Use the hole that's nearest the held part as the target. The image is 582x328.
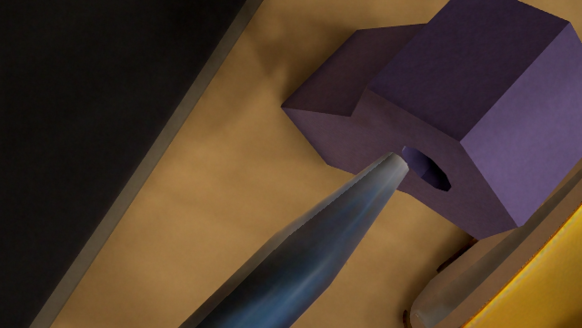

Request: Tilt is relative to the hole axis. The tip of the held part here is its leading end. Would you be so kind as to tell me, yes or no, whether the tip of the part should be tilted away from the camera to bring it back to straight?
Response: No
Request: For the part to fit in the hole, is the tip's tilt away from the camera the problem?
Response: Yes
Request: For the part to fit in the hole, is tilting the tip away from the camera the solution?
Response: No
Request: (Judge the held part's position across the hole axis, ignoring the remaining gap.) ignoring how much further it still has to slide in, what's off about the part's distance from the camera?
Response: it's too close
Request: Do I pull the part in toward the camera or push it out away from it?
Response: Push it out away from the camera, 6 mm.
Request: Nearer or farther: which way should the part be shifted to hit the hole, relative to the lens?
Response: Farther
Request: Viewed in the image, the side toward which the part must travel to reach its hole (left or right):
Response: Right
